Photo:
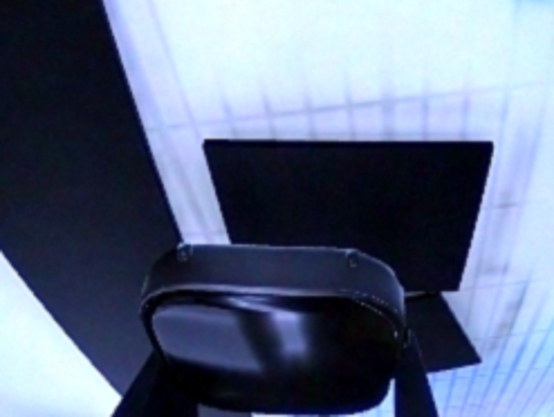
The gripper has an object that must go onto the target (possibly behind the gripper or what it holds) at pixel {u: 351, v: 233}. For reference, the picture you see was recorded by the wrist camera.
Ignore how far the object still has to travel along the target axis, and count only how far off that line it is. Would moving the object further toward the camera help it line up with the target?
No
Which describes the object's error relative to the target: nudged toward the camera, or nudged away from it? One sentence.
It's nudged toward the camera.
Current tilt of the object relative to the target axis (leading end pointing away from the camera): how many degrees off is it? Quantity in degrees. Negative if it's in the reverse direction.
2.9
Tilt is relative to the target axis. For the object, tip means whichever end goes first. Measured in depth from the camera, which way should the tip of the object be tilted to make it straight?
Toward the camera
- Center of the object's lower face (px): (279, 310)
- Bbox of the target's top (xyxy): [200, 145, 505, 292]
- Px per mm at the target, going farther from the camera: 2.7
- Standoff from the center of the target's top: 21.1 mm
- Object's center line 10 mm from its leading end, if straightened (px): (274, 361)
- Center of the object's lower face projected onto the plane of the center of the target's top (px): (286, 216)
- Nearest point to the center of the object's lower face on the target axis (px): (350, 325)
